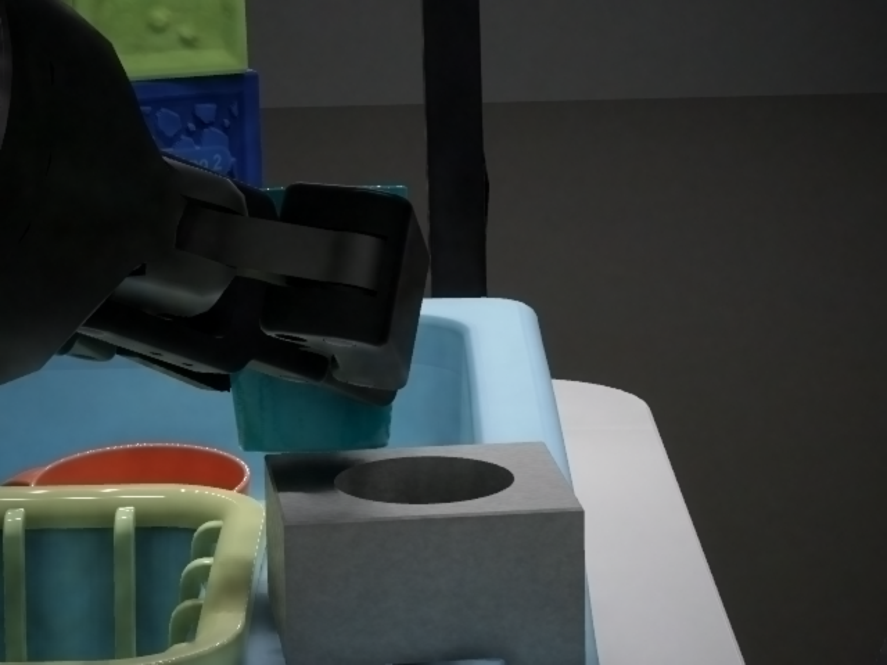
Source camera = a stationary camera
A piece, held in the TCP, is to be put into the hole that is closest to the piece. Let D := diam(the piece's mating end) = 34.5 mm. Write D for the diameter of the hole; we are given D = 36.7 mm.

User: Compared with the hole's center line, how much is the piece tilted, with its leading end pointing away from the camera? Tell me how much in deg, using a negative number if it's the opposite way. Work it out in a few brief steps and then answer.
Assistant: If it were straight, the piece would be seen about 75° from end-on
It's seen about 87° from end-on
Its tail end leans 87 - 75 = 12° away from the camera, so its leading end points towards the camera
=> -12
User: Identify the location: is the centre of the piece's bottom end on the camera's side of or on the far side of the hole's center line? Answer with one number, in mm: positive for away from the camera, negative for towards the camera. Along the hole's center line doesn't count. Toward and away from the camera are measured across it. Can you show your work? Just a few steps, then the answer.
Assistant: Leading end at [314, 448], hole at [424, 479]
Gap along the axis ≈ 5.1 mm
Pushed straight in, it lands at [315, 472]
Its miss has a component of 9.7 px away from the camera
Scale that way ≈ 1.3 px/mm
Offset = 9.7 / 1.3 = 7.5 mm
=> 7.5
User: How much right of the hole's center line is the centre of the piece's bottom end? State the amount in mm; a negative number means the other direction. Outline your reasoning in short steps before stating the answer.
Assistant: Leading end at [314, 448], hole at [424, 479]
Gap along the axis ≈ 5.1 mm
Pushed straight in, it lands at [315, 472]
Its miss has a component of 108.9 px left
Scale that way ≈ 4.9 px/mm
Offset = 108.9 / 4.9 = 22.2 mm
=> -22.2
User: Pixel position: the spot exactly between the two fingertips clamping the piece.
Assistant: [307, 346]
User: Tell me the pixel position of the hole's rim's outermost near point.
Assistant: [426, 504]
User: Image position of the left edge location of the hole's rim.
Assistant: [333, 481]
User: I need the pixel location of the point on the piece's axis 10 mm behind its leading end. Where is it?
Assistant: [313, 399]
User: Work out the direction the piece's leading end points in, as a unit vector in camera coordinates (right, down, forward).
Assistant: [0.03, 1.00, 0.02]
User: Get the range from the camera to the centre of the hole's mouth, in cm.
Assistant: 72.5 cm
